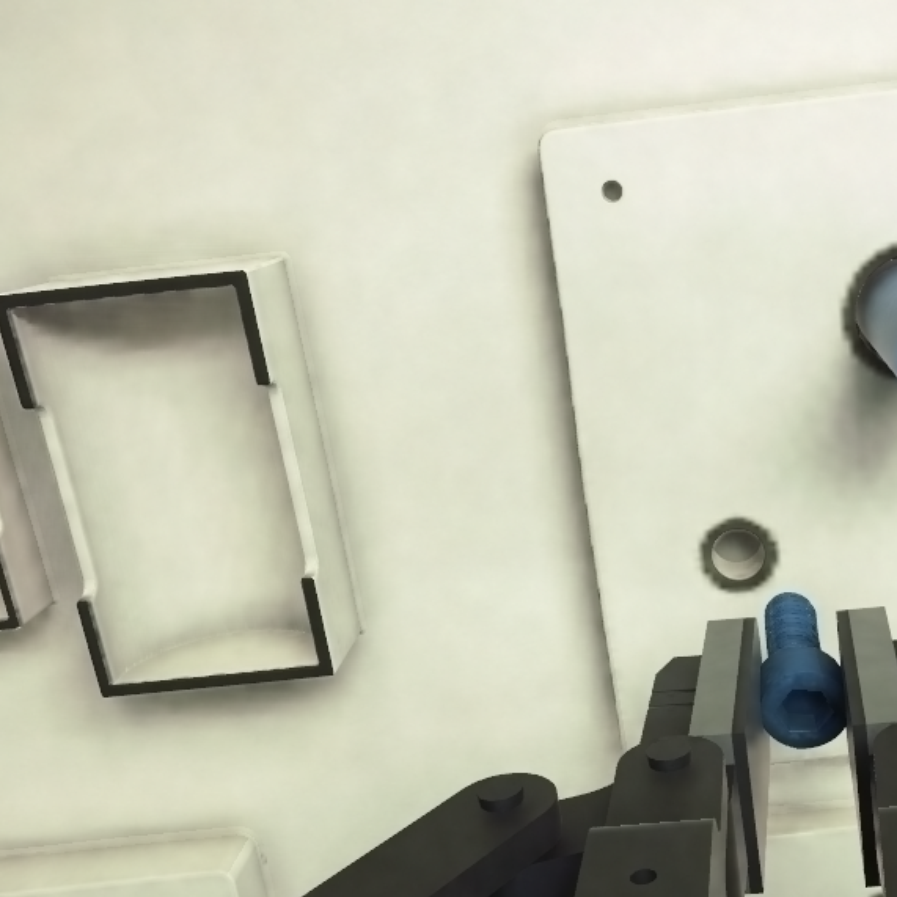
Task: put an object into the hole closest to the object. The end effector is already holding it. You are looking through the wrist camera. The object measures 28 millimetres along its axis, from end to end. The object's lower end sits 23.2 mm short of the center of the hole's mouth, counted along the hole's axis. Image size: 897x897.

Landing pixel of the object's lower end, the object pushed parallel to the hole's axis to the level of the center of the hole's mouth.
(779, 565)

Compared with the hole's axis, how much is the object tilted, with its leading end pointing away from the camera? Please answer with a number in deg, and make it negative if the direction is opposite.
-7.2

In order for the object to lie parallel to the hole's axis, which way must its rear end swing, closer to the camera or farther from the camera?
closer

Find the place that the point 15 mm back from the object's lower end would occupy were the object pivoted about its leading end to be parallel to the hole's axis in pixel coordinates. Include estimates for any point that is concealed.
(798, 652)

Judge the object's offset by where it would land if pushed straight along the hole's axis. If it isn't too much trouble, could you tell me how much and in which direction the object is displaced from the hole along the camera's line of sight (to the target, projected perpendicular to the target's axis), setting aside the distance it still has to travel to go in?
3 mm away from the camera

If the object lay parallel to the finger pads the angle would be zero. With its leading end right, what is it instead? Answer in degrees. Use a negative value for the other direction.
-3.5

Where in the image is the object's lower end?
(790, 614)

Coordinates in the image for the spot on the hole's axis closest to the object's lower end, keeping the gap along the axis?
(744, 604)

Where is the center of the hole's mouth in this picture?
(738, 555)

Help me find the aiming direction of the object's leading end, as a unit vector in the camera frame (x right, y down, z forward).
[-0.01, -0.45, 0.89]
